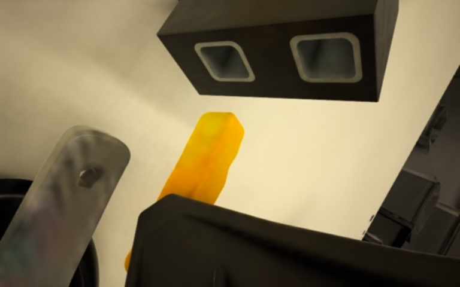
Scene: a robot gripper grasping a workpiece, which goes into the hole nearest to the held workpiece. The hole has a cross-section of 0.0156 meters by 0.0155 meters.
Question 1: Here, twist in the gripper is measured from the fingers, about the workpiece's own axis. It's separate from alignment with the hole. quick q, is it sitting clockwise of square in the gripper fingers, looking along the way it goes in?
yes
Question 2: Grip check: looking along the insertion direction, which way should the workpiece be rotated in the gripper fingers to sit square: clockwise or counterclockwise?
Counterclockwise
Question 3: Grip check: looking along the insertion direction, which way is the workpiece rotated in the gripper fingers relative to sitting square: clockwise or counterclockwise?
Clockwise
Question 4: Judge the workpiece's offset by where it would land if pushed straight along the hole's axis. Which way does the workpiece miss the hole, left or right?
right
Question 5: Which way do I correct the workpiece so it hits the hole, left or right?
left
